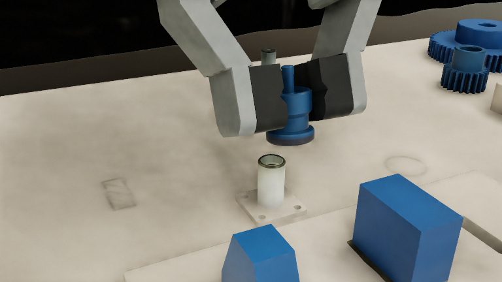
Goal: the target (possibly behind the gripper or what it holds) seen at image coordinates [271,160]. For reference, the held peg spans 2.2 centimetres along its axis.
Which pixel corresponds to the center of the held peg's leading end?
(290, 139)
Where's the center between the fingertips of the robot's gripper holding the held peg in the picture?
(294, 129)
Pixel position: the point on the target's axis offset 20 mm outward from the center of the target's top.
(273, 98)
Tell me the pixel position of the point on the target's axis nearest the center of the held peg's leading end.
(272, 140)
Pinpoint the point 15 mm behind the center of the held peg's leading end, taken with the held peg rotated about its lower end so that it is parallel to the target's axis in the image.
(292, 92)
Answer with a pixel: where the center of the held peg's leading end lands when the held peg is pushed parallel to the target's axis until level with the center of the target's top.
(289, 158)
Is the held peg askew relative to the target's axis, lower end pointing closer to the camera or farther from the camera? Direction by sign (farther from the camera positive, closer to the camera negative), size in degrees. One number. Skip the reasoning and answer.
-10
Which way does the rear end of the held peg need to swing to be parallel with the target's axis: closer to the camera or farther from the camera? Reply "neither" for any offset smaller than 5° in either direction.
Closer
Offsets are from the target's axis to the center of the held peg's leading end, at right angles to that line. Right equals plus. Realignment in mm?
-5 mm
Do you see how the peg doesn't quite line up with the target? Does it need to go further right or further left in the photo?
It needs to go further left.
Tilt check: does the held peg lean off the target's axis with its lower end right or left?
Right
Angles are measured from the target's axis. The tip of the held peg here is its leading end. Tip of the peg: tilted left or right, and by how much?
Right by 5°
